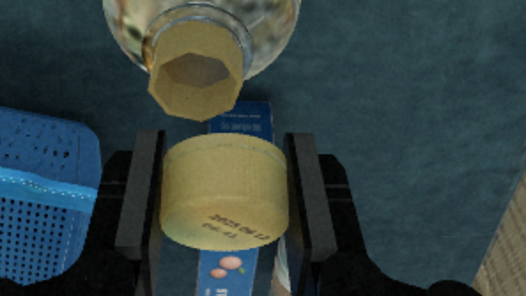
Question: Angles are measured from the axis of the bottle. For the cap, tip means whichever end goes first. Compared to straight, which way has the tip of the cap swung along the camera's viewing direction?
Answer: Toward the camera

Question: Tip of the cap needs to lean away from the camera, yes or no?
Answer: Yes

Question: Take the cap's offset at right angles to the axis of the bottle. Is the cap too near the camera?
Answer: No

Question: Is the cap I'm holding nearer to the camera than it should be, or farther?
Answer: It's farther than it should be.

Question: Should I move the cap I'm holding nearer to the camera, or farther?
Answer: I should move it nearer.

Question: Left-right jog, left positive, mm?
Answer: 8.4 mm
